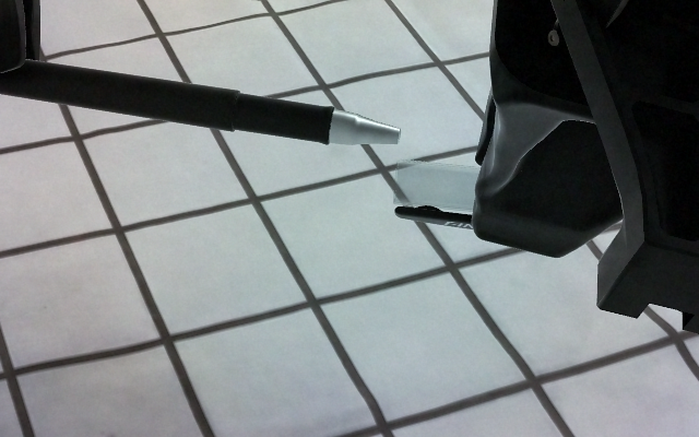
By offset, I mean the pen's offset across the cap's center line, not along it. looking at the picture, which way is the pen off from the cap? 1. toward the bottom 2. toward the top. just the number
2
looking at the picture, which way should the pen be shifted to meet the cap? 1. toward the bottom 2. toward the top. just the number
1
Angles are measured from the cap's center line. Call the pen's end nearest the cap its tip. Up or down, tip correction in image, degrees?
Up 3°
